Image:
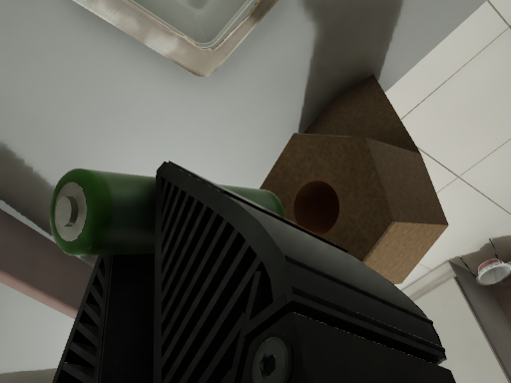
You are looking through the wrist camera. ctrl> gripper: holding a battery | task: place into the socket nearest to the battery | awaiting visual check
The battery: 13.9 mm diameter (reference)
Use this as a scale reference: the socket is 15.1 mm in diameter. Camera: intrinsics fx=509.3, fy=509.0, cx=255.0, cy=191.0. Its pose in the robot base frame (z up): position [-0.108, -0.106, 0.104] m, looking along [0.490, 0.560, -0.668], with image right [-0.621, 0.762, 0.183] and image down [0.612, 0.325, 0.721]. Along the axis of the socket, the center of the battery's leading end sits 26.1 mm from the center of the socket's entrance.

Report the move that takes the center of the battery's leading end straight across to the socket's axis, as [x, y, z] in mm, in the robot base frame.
[0.4, -1.7, -5.0]
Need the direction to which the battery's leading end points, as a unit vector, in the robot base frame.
[0.02, 0.94, -0.35]
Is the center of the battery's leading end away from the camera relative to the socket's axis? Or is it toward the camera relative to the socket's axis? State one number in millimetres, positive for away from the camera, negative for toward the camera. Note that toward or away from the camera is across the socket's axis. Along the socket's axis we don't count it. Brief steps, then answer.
Leading end at [263, 219], socket at [315, 208]
Gap along the axis ≈ 26.1 mm
Pushed straight in, it lands at [325, 222]
Its miss has a component of 11.1 px toward the camera
Scale that way ≈ 3.05 px/mm
Offset = 11.1 / 3.05 = 3.6 mm
So: -3.6
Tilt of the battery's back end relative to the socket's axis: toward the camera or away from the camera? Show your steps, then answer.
If it were straight, the battery would be seen about 41° from end-on
It's seen about 39° from end-on
Its back end leans 41 - 39 = 2° toward the camera, so its leading end points away from the camera
So: toward
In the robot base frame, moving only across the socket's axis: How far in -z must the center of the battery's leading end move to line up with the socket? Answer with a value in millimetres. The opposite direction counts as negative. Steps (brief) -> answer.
Move down in the image ≈ -3.9 mm, along [0.63, 0.25, 0.73]
Move away from the camera ≈ 3.6 mm, along [0.77, -0.21, -0.60]
z: -3.9 × 0.73 + 3.6 × -0.6 = -5.0 mm
So: 5.0
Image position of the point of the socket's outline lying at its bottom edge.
[314, 235]
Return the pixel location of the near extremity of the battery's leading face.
[287, 221]
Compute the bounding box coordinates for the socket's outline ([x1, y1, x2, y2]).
[293, 180, 339, 235]
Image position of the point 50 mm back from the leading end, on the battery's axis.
[64, 211]
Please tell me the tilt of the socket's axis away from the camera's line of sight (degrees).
35°
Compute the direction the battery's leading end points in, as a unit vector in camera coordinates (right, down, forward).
[0.64, 0.07, 0.77]
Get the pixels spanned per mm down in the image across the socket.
3.6
